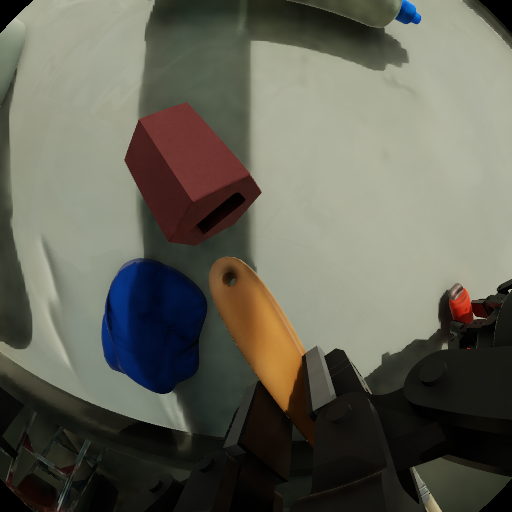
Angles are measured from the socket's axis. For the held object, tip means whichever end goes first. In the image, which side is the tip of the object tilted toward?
Right

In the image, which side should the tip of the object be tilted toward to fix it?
Left

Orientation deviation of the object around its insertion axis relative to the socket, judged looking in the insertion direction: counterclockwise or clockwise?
clockwise

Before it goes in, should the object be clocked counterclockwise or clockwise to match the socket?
counterclockwise

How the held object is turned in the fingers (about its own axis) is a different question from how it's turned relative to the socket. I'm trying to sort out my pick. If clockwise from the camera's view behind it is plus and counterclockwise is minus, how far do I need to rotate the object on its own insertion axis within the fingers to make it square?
-5°

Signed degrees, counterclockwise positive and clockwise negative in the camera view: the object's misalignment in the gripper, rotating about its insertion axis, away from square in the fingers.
-5°

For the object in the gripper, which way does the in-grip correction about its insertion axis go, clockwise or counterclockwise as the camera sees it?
counterclockwise

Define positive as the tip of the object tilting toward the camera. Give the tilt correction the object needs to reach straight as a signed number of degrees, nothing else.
18

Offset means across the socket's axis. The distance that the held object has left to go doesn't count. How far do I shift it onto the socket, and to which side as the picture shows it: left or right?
11.3 mm to the right

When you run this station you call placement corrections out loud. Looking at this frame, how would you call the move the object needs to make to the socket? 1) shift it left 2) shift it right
2

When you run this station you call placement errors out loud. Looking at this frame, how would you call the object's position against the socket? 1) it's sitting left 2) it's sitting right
1
